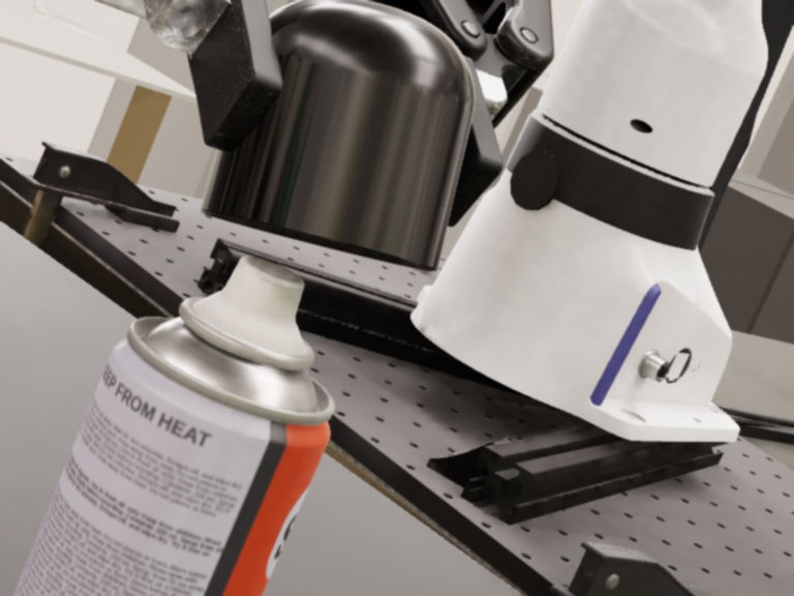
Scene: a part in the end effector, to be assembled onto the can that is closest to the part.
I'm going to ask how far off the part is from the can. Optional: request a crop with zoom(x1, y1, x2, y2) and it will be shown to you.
zoom(90, 0, 520, 430)
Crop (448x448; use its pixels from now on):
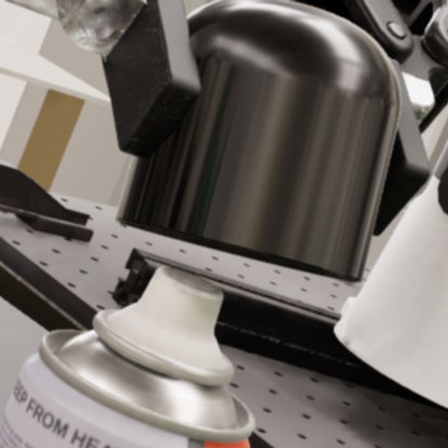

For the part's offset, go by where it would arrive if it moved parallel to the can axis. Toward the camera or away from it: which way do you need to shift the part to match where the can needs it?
Away

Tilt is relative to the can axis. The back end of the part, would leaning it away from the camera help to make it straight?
No

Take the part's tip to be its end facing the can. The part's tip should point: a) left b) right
a

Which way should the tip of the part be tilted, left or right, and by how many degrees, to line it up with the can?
Left, 9 degrees

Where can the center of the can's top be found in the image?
(191, 280)

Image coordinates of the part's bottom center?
(237, 252)

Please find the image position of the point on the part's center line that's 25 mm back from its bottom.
(267, 137)

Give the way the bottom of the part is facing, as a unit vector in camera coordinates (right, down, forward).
[-0.24, 0.97, -0.01]

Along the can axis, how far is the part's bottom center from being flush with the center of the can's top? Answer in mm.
10.9 mm

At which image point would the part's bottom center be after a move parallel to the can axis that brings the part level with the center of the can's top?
(218, 299)
